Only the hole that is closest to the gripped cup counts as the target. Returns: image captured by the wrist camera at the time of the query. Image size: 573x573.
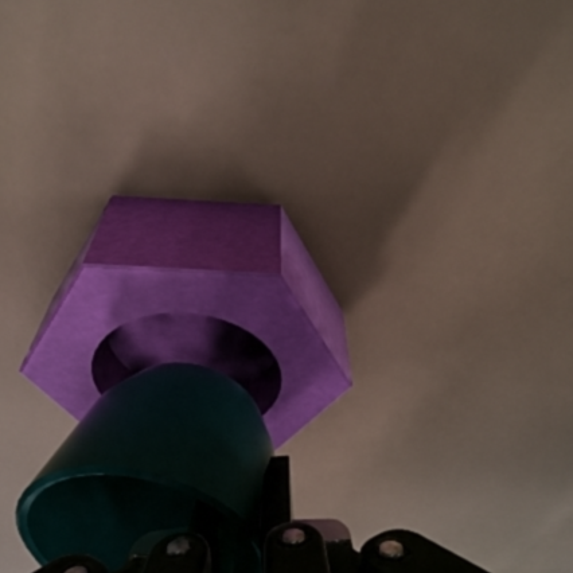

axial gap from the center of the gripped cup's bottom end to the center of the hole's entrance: 6 mm
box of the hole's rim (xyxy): [91, 313, 281, 434]
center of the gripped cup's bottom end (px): (192, 415)
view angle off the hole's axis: 52°
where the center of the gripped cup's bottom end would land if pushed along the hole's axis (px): (194, 400)
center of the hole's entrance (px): (187, 380)
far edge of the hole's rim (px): (179, 434)
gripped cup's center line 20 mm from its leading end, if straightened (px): (183, 475)
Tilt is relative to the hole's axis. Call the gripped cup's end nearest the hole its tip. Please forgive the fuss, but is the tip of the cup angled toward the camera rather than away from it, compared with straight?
No
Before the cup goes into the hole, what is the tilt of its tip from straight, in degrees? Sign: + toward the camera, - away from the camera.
-5°
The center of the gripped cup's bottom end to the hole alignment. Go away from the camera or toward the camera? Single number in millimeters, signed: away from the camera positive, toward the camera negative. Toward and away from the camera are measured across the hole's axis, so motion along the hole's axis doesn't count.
-9
